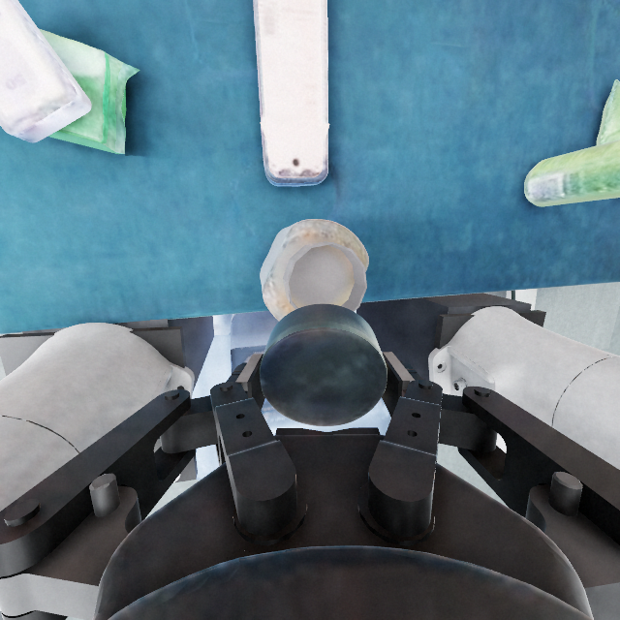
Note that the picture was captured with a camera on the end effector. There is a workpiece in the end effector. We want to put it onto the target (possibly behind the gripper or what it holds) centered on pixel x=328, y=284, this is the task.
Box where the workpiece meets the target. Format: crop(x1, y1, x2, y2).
crop(190, 170, 460, 440)
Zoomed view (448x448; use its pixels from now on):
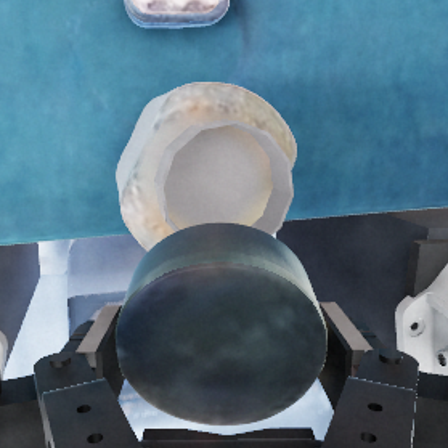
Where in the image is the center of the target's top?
(229, 191)
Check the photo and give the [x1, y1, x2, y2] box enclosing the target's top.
[161, 121, 292, 256]
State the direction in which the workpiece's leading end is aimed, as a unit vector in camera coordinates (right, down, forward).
[0.02, -0.45, 0.89]
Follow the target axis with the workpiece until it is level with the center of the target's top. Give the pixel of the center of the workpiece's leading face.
(198, 269)
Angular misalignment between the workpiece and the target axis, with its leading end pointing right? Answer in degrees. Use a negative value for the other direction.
12
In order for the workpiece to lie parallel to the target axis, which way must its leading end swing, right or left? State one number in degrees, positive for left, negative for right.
12
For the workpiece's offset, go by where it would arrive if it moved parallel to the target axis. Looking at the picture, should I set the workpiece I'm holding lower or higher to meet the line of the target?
higher
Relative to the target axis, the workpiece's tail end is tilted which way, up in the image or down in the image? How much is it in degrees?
Down, 12 deg
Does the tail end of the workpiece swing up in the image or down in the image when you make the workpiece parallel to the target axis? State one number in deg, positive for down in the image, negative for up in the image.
-12
